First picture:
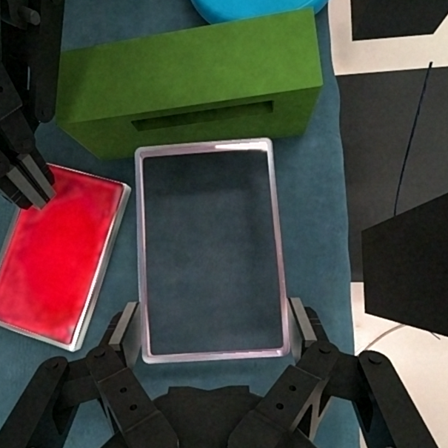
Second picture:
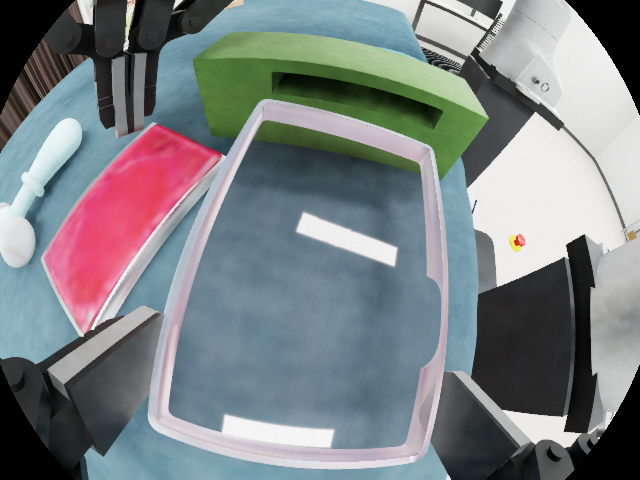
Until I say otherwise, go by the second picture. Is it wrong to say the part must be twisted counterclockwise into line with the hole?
No
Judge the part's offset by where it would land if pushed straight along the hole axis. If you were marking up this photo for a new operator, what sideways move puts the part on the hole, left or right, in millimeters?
Right, 3.3 mm
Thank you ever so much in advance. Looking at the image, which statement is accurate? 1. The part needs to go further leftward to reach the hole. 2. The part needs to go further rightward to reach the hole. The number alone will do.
2
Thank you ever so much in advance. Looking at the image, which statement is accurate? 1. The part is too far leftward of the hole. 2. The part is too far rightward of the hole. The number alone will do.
1
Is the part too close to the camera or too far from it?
Too far
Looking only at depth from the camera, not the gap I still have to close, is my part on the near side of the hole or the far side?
It's on the far side.
